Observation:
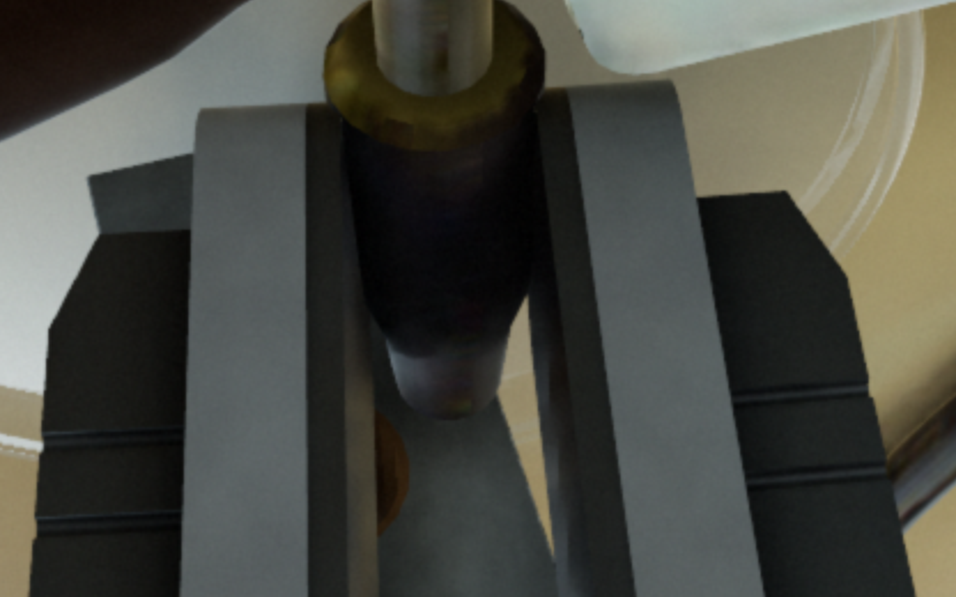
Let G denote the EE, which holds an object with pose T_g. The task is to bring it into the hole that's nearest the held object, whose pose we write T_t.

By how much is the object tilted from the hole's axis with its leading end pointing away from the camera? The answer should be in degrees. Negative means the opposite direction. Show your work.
Leading end at (449, 379)
30 mm back along its center line: (433, 32)
If it were straight, that would be at (446, 48)
The difference has a component of 17.1 px further from the camera
At about 17.06 px/mm, that's 17.1 / 17.06 = 1.0 mm
Its tail end leans asin(1.0 / 30) = 2° that way, so its leading end points nearer to the camera
So: -2
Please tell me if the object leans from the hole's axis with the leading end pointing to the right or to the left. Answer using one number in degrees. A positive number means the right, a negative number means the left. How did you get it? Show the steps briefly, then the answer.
Leading end at (449, 379)
30 mm back along its center line: (433, 32)
If it were straight, that would be at (446, 48)
The difference has a component of 11.2 px to the left
At about 22.04 px/mm, that's 11.2 / 22.04 = 0.5 mm
Its tail end leans asin(0.5 / 30) = 1° that way, so its leading end points to the right
So: +1
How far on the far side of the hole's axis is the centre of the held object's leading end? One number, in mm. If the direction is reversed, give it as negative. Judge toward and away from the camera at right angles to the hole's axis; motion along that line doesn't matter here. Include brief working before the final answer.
Leading end at (449, 379), hole at (313, 474)
Gap along the axis ≈ 8.7 mm
Pushed straight in, it lands at (449, 447)
Its miss has a component of 15.2 px further from the camera
Scale that way ≈ 13.97 px/mm
Offset = 15.2 / 13.97 = 1.1 mm
So: +1.1
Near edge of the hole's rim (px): (318, 554)
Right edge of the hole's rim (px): (401, 467)
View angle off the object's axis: 32 deg
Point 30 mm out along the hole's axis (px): (271, 194)
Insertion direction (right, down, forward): [-0.02, 0.50, 0.87]
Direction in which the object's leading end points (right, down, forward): [0.00, 0.53, 0.85]
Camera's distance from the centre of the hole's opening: 11.5 cm
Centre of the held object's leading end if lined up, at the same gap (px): (303, 407)
